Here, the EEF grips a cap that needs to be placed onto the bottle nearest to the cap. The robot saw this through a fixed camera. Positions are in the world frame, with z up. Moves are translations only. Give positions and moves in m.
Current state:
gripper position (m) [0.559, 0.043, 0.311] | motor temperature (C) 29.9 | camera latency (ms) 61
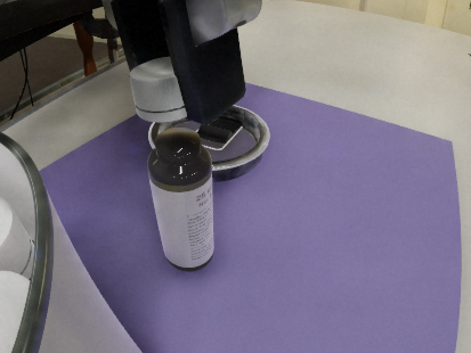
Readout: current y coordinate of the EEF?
0.043 m
